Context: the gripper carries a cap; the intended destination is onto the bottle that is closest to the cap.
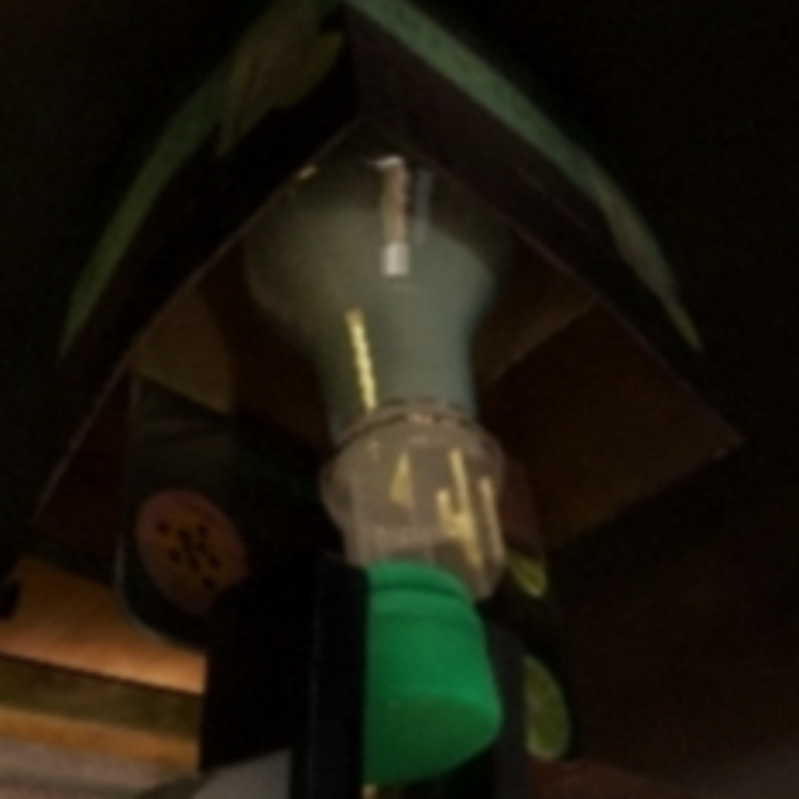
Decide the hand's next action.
Tilt the cap's tail end 4° left and 3° farther from the camera, pivoting on its leading end. Shift the cap 7.5 mm right. Then guide it straight on.
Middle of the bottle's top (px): (428, 578)
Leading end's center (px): (375, 620)
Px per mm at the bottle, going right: 7.6
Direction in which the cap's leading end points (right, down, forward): [-0.19, -0.82, 0.53]
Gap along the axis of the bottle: 5.3 mm
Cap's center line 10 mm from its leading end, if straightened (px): (383, 690)
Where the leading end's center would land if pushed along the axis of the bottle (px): (371, 585)
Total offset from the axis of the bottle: 7.5 mm
